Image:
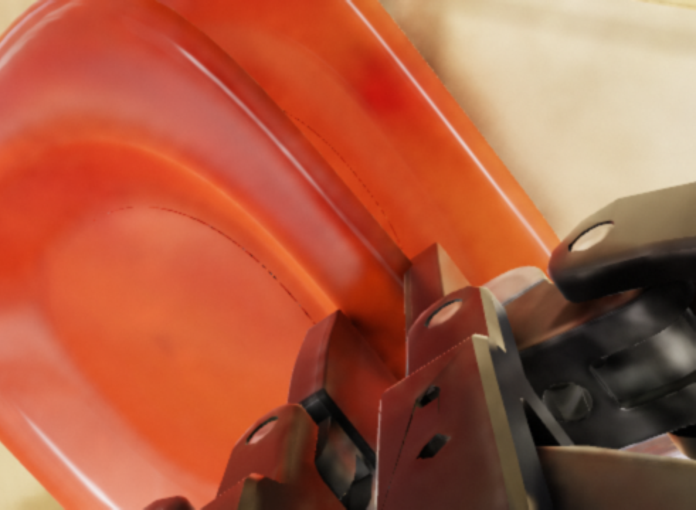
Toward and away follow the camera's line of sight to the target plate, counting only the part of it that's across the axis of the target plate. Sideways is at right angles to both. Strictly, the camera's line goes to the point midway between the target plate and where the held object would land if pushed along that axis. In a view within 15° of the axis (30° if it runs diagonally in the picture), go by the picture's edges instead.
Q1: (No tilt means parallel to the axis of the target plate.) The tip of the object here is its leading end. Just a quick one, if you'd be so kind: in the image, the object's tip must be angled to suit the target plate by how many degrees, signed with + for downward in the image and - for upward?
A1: +4°

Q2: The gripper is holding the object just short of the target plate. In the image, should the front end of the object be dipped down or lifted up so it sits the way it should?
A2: down

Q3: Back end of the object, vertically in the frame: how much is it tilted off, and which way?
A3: 4°, down

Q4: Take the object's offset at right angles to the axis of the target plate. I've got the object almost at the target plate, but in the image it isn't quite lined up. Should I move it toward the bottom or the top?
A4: top

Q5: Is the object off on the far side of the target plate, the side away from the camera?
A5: No
